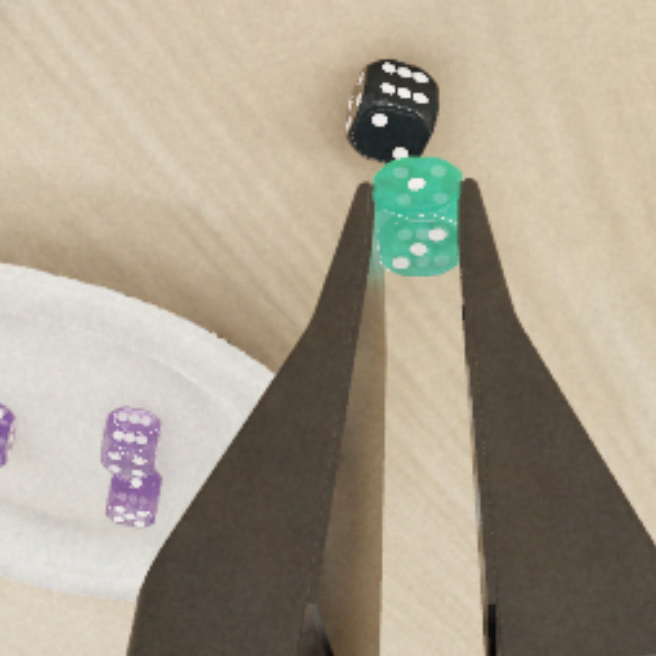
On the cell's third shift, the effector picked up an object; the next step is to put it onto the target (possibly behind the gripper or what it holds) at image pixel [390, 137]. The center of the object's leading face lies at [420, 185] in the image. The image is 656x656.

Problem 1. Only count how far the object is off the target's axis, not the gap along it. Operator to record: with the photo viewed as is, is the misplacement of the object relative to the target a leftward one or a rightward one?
Rightward
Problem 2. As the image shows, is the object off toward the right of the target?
Yes
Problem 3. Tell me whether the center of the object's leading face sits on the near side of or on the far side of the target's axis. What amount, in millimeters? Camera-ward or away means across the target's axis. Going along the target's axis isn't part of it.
Near side, 4.5 mm
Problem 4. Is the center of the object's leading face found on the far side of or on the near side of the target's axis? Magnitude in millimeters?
Near side, 4.5 mm
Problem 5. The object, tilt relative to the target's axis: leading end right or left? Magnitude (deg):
Right, 1°
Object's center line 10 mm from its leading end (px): [419, 230]
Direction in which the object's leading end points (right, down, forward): [0.06, -0.60, 0.79]
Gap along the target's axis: 17.2 mm
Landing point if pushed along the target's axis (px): [421, 117]
